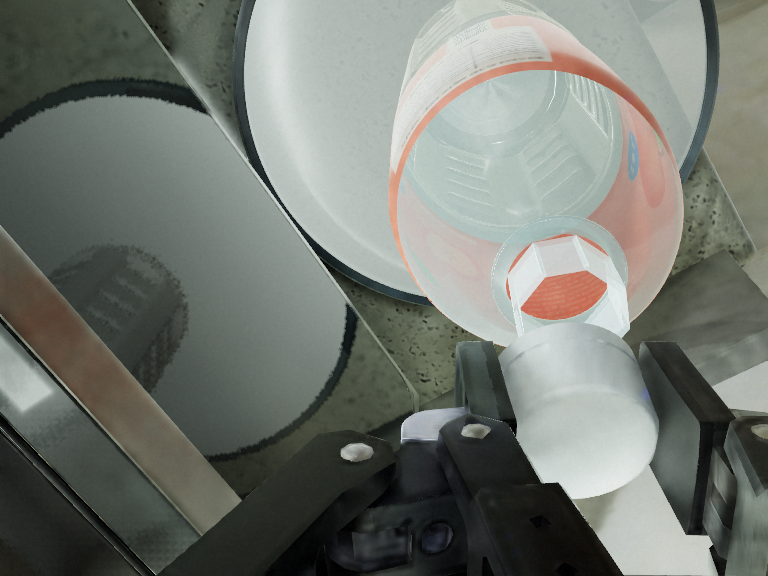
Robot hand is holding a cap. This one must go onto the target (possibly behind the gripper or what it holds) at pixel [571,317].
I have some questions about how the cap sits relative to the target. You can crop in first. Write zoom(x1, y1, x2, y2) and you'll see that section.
zoom(330, 170, 630, 470)
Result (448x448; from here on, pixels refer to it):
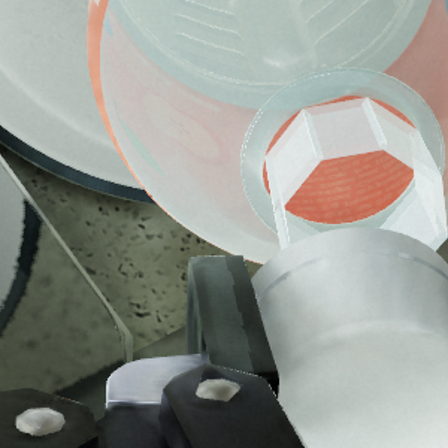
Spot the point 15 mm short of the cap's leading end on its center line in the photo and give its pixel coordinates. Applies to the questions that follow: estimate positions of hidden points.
[367, 388]
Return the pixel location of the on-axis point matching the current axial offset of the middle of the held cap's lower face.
[371, 254]
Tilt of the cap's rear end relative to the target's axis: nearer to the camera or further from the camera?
further
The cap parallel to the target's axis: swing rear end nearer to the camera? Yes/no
yes
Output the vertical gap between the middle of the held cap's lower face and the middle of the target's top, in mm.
10.3
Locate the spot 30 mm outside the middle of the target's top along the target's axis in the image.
[396, 330]
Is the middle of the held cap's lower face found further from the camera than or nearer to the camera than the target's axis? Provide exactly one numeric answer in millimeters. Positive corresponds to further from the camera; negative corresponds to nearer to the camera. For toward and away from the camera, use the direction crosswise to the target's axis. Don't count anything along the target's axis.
8.2
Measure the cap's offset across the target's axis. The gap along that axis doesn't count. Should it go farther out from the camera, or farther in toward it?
Farther in toward the camera, 8.2 mm.
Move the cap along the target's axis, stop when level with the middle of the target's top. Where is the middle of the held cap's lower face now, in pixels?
[337, 277]
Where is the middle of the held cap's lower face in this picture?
[347, 313]
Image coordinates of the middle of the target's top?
[360, 220]
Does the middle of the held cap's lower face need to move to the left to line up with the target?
no
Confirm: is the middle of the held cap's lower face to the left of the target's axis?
yes
